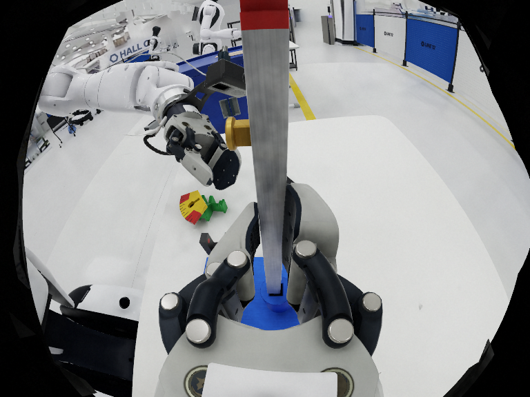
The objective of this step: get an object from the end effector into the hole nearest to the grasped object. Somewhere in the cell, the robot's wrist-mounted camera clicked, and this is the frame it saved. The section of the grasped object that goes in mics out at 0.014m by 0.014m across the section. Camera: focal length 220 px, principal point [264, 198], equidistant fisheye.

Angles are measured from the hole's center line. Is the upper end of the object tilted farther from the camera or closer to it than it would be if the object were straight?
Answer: closer

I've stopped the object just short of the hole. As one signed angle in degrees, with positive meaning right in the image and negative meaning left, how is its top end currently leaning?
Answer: 5.4°

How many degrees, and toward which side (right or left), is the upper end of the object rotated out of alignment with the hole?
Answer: 5.4° to the right

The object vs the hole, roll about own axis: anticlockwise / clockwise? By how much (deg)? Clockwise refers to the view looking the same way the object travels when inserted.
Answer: 2.0° anticlockwise

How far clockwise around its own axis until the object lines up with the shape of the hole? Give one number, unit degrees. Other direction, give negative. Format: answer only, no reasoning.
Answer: 2.0

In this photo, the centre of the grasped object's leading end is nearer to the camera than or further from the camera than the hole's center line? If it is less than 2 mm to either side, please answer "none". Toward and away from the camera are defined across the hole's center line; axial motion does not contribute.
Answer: none

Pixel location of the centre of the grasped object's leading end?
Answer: [273, 287]

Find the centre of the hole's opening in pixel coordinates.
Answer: [276, 289]

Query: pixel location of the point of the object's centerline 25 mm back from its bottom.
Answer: [273, 280]

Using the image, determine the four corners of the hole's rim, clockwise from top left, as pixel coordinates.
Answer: [269, 283], [282, 283], [282, 295], [269, 296]

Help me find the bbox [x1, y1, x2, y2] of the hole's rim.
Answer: [269, 283, 282, 296]

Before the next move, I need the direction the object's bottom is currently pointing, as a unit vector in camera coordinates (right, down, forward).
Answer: [0.04, 0.66, 0.75]

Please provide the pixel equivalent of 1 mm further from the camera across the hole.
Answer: 0.8

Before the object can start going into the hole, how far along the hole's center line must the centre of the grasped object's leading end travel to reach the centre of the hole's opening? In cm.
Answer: Unclear from this far: probably 0 to 1.6 cm. A closer look would help.

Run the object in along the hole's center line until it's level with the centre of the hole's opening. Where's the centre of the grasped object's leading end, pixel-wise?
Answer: [274, 289]

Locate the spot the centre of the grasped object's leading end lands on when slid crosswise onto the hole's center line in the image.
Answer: [275, 287]
